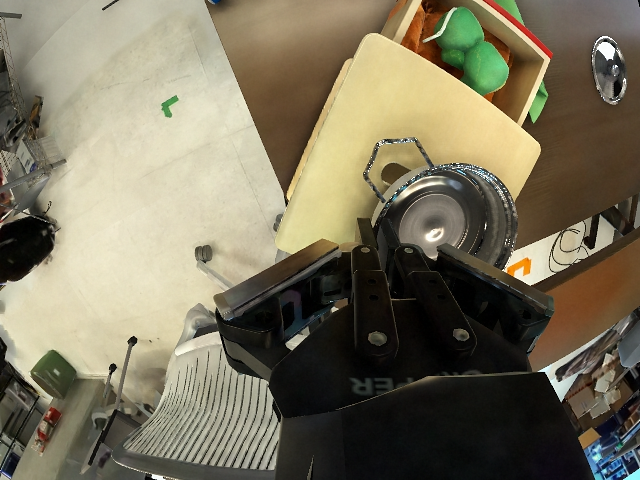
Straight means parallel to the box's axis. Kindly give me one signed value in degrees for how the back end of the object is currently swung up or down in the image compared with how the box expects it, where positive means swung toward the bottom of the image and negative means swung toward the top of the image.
-3°
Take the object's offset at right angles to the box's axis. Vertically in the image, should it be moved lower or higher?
Higher
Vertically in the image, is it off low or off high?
Low
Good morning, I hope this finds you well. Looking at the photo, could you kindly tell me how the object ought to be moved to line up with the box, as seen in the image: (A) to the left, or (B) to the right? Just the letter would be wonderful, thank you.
A
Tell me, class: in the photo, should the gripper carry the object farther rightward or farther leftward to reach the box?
It should carry it farther leftward.
